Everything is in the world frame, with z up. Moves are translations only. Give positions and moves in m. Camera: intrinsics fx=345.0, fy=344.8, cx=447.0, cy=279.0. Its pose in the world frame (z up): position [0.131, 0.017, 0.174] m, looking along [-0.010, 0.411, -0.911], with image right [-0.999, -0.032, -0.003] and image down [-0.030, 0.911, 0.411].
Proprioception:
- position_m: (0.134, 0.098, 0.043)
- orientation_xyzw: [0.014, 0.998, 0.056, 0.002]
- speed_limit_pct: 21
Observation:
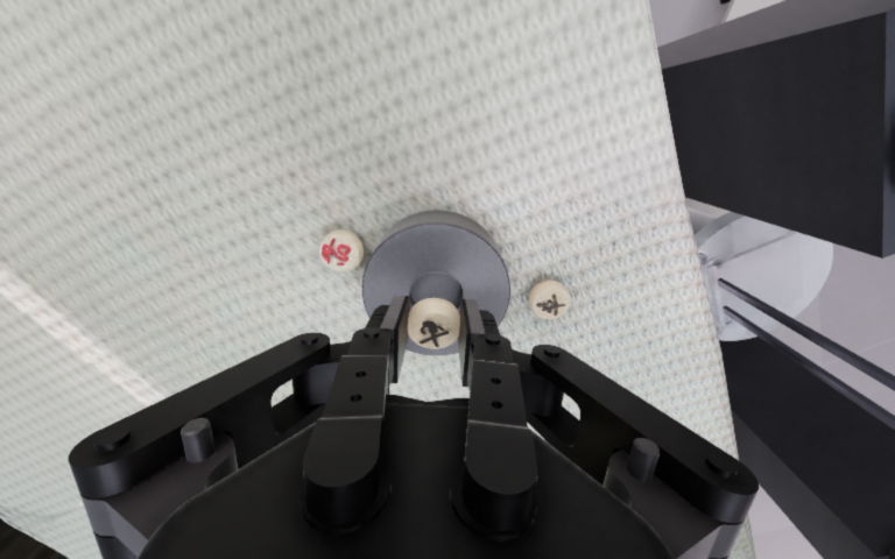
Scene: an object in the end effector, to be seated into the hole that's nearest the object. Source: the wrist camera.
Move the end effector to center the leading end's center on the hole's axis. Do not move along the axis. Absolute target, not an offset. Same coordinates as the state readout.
(0.134, 0.103, 0.043)
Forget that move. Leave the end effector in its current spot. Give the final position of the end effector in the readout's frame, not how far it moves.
(0.134, 0.098, 0.043)
